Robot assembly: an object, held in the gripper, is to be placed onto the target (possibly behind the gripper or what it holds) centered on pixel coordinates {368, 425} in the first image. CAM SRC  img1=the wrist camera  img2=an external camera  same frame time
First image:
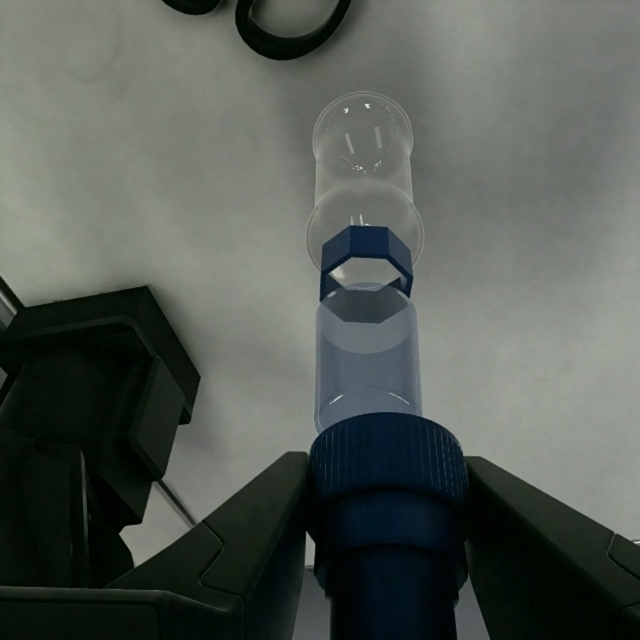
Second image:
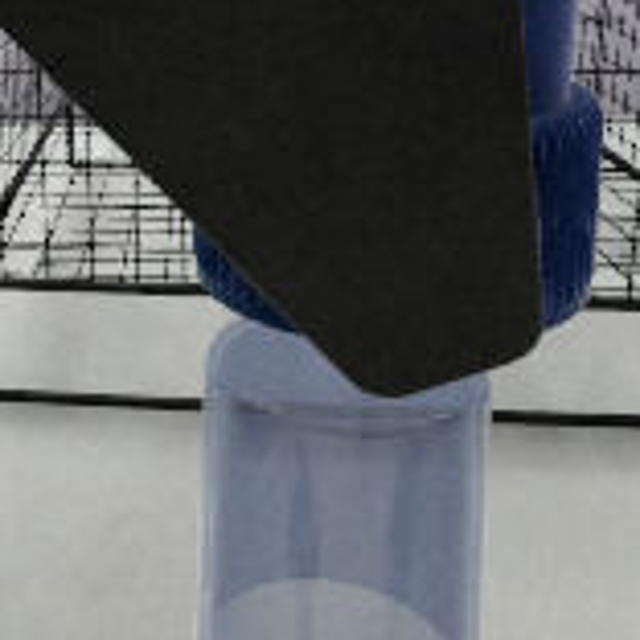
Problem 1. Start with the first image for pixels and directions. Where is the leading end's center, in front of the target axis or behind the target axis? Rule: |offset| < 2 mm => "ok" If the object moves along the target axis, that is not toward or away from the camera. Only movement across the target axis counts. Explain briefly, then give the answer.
The first image: leading end at (385, 459), target at (368, 425)
The second image: leading end at (381, 270), target at (343, 353)
Let g be the gap along the axis, d the offset away from the first image's camera, and s the offset to the right in the first image
s ≈ 2.9 mm
In the first image it looks 6.2 mm out along the axis: 0.8 g + 0.6 d - 0.01 s = 6.2
In the second image it looks 2.6 mm across the axis (right is positive): 1.0 d - 0.02 s = 2.6
Solving: g = 5.8 mm, d = 2.7 mm
Answer: Behind
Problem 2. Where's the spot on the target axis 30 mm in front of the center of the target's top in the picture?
(371, 588)
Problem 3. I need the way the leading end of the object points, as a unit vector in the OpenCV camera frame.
[0.04, -0.67, 0.74]
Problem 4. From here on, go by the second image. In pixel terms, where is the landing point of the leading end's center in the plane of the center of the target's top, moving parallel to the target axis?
(378, 339)
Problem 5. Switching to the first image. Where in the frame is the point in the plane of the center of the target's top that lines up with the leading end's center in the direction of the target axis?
(384, 433)
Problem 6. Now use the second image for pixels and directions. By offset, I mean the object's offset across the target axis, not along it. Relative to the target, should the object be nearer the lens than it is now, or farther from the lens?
Nearer
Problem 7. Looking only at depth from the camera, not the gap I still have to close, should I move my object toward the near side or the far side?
Toward the near side.
